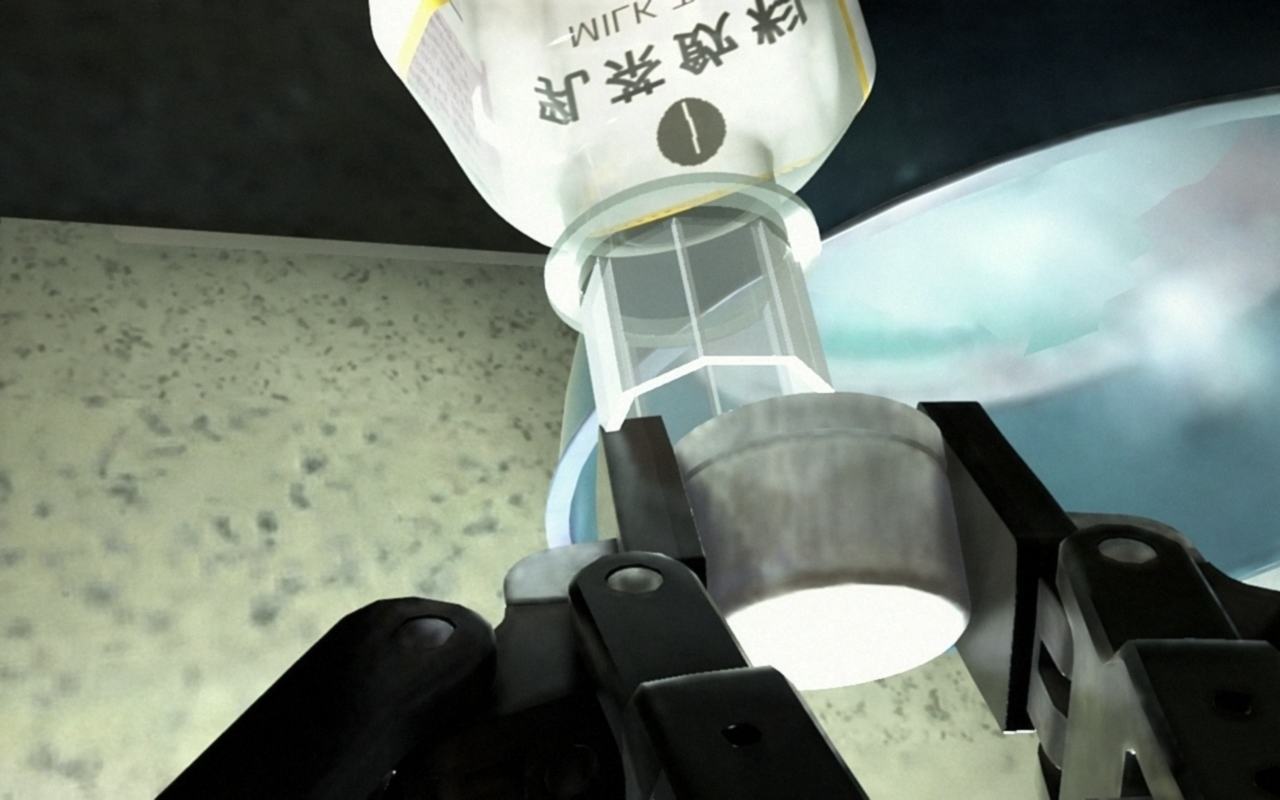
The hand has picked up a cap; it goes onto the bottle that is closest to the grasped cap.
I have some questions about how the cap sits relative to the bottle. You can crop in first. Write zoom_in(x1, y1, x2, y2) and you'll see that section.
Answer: zoom_in(370, 70, 1100, 800)
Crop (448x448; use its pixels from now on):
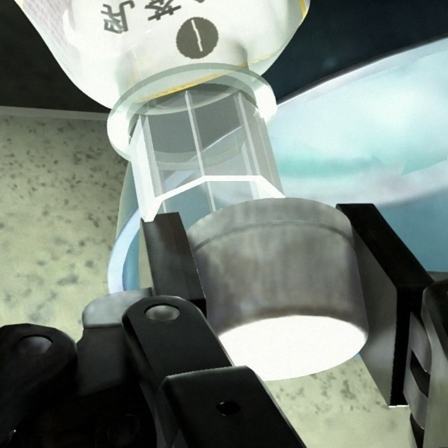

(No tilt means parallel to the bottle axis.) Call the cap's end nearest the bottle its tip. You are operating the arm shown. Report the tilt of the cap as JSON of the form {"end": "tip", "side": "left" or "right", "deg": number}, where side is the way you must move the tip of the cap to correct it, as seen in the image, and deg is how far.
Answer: {"end": "tip", "side": "left", "deg": 5}

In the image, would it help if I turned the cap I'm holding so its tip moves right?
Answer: No

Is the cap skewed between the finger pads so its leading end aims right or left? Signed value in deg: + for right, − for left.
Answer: +1

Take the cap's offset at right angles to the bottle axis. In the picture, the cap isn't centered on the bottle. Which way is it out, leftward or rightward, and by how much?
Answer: Rightward, 8.0 mm

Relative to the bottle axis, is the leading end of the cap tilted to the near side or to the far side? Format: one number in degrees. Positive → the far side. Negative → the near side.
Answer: 0

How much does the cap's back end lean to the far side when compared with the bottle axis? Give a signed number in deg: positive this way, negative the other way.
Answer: 0

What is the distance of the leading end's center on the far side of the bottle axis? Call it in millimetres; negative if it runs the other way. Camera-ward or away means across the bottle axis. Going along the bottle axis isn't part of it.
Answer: +3.8

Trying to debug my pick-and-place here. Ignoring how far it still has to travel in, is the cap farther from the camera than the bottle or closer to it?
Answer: Farther

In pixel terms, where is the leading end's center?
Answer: [264, 238]

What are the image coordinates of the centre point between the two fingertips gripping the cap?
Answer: [255, 255]

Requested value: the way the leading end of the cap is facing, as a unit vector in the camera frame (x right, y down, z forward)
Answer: [-0.08, -0.87, 0.49]

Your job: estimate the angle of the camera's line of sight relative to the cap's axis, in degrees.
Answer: 64°

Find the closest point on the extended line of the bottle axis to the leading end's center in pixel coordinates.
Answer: [219, 239]

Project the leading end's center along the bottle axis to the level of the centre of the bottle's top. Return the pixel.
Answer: [257, 212]
